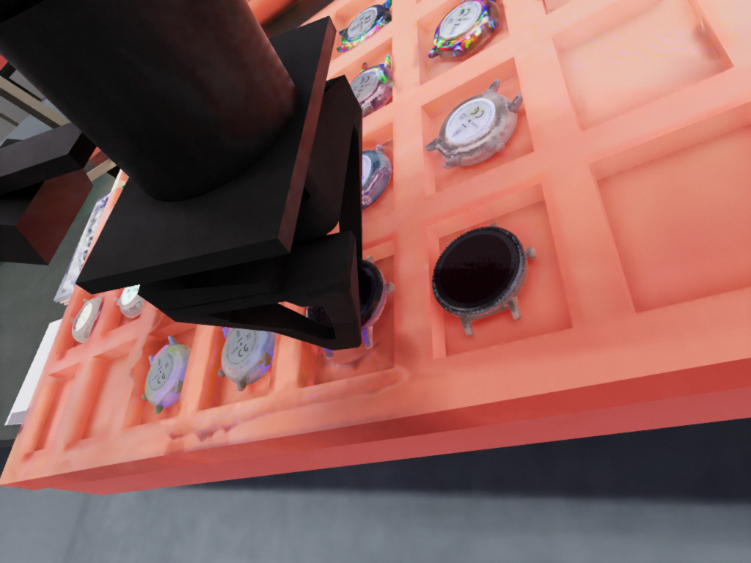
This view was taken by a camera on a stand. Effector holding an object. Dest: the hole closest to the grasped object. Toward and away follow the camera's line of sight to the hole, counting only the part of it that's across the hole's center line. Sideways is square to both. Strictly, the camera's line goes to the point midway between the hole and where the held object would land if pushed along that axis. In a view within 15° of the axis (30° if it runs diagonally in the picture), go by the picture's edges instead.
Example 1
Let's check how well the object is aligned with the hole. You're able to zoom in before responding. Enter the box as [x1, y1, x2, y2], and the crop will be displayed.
[180, 190, 480, 490]
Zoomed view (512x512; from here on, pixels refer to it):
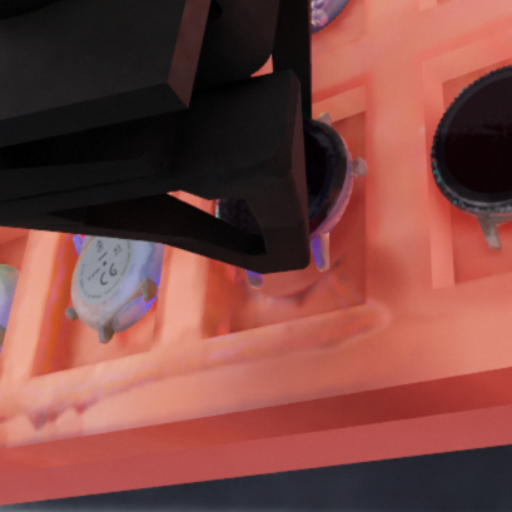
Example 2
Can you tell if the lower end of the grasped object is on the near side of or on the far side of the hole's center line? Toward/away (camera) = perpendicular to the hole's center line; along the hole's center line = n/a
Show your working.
Leading end at [297, 201], hole at [285, 210]
Gap along the axis ≈ 3.2 mm
Pushed straight in, it lands at [304, 205]
Its miss has a component of 13.7 px to the near side
Scale that way ≈ 2.43 px/mm
Offset = 13.7 / 2.43 = 5.6 mm
Final answer: Near side
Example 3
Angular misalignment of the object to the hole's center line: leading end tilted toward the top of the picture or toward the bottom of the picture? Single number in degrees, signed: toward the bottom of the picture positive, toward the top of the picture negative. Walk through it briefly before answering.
Leading end at [297, 201]
10 mm back along its center line: [277, 184]
If it were straight, that would be at [275, 186]
The difference has a component of 3.4 px toward the top of the picture
At about 3.7 px/mm, that's 3.4 / 3.7 = 0.9 mm
Its back end leans asin(0.9 / 10) = 5° that way, so its leading end points toward the bottom of the picture
Final answer: 5
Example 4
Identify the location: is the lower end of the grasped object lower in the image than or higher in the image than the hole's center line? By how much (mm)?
4.1 mm higher
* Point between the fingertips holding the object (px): [288, 193]
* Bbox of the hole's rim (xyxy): [200, 81, 367, 343]
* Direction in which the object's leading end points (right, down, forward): [0.52, 0.50, 0.69]
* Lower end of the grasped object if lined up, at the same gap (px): [278, 206]
